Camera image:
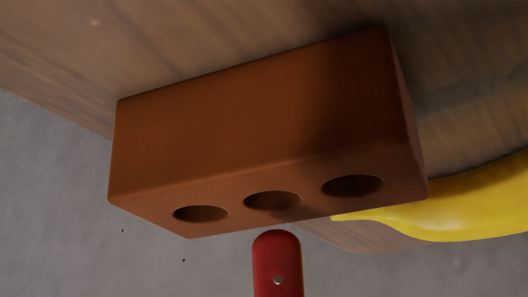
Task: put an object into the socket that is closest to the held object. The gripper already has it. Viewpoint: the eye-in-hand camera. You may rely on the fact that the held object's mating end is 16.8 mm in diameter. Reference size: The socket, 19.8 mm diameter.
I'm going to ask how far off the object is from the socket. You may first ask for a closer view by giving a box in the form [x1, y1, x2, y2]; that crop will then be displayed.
[200, 167, 330, 297]
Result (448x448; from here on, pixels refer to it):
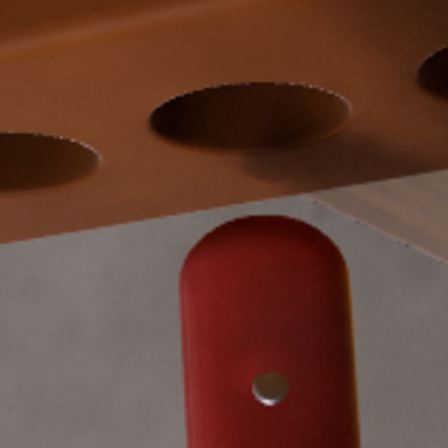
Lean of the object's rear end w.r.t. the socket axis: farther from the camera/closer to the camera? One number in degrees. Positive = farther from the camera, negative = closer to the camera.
-6
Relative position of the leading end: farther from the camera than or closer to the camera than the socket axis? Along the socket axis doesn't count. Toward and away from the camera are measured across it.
Farther
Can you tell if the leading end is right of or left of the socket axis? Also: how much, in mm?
0.3 mm right
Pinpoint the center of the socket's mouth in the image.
x=250, y=119
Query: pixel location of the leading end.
x=260, y=226
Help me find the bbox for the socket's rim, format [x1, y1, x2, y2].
[150, 82, 350, 152]
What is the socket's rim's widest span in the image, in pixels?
200
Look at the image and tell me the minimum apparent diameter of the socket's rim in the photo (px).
68
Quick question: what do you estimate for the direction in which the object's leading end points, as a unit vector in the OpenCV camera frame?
[-0.04, -0.85, 0.53]
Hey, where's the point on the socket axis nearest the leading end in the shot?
x=256, y=213
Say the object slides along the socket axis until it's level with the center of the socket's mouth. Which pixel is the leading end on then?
x=254, y=134
